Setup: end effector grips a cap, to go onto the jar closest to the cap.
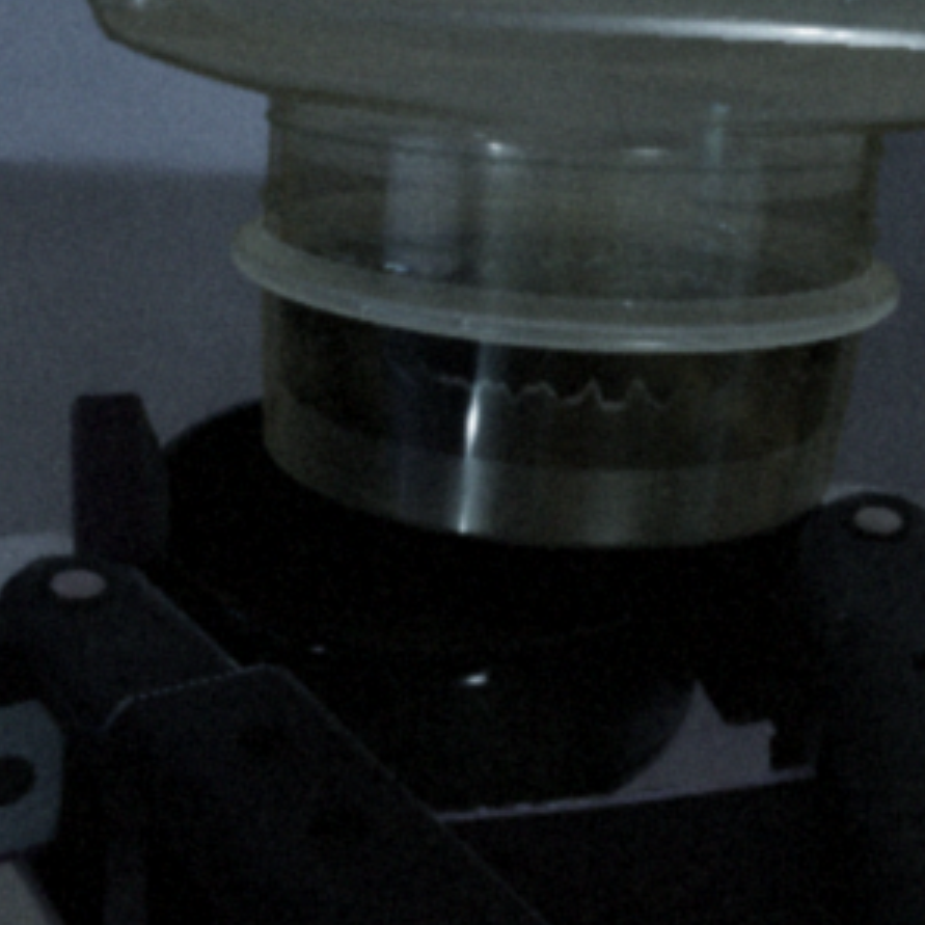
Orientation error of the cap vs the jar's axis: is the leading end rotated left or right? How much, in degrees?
0 degrees

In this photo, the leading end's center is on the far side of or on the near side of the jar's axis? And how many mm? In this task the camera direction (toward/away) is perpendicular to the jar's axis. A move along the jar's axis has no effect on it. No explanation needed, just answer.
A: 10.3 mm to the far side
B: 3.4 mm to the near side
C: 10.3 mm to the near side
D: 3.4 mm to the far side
A

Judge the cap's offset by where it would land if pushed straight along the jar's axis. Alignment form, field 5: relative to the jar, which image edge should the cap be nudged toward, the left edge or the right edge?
Right edge

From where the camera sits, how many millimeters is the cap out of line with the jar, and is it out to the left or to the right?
10.2 mm, to the left

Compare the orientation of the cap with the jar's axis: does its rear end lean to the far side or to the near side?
far side

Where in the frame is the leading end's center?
(428, 495)

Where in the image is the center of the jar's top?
(548, 448)

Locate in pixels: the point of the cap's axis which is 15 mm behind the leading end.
(416, 630)

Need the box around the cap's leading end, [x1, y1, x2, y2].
[132, 377, 721, 656]

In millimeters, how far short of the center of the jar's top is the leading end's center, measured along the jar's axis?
8.6 mm

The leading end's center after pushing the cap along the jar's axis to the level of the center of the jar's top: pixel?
(436, 406)

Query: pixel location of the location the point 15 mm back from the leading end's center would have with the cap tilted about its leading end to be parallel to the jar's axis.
(413, 641)
